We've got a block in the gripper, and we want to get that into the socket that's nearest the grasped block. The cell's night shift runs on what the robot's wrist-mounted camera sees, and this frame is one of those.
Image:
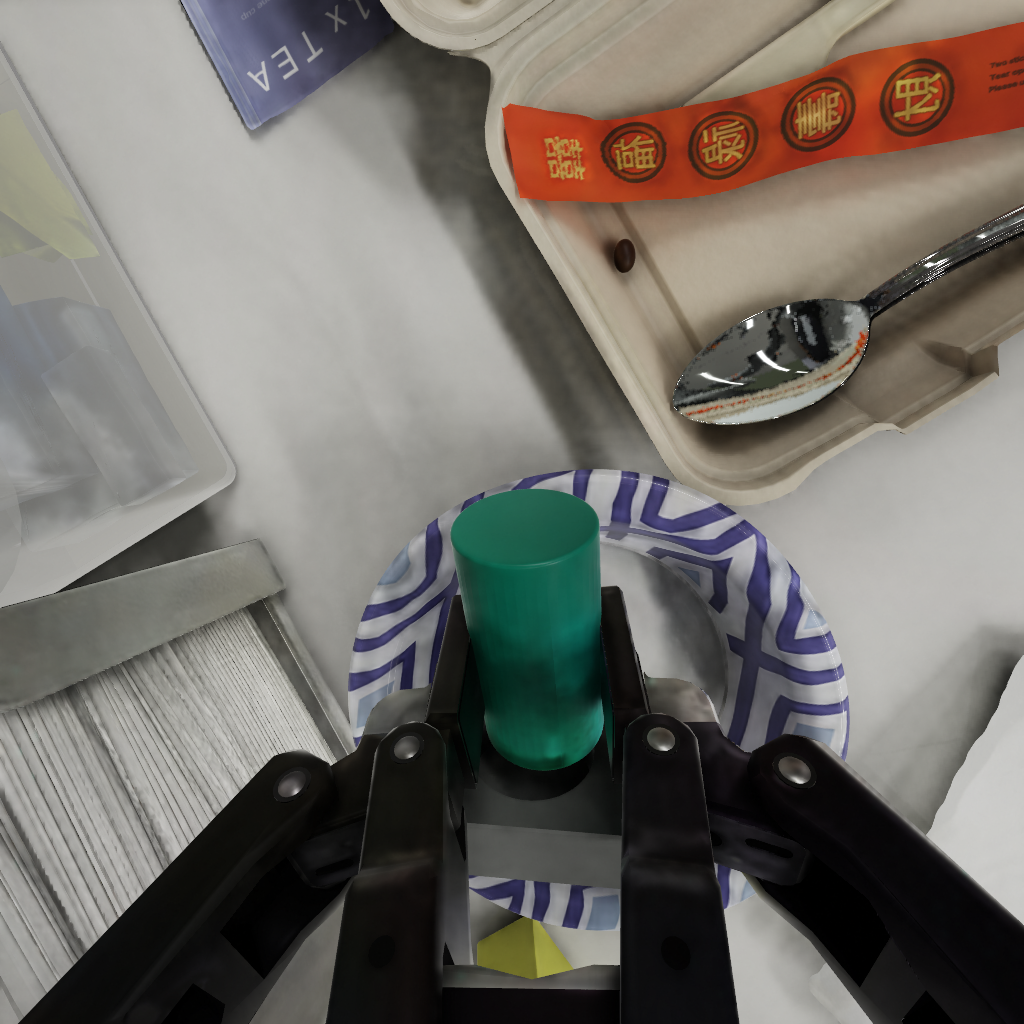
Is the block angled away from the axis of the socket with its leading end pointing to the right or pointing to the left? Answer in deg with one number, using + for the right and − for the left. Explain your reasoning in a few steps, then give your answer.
Leading end at (544, 718)
50 mm back along its center line: (529, 558)
If it were straight, that would be at (546, 545)
The difference has a component of 16.8 px to the left
At about 4.68 px/mm, that's 16.8 / 4.68 = 3.6 mm
Its back end leans asin(3.6 / 50) = 4° that way, so its leading end points to the right
Final answer: 4
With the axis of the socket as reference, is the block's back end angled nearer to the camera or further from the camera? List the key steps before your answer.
Leading end at (544, 718)
50 mm back along its center line: (529, 558)
If it were straight, that would be at (546, 545)
The difference has a component of 11.9 px nearer to the camera
At about 2.23 px/mm, that's 11.9 / 2.23 = 5.3 mm
Its back end leans asin(5.3 / 50) = 6° that way, so its leading end points further from the camera
Final answer: nearer
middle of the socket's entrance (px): (531, 744)
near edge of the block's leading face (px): (545, 772)
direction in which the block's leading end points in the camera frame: [0.09, 0.86, 0.50]
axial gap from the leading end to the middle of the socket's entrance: 9.6 mm
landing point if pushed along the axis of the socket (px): (544, 745)
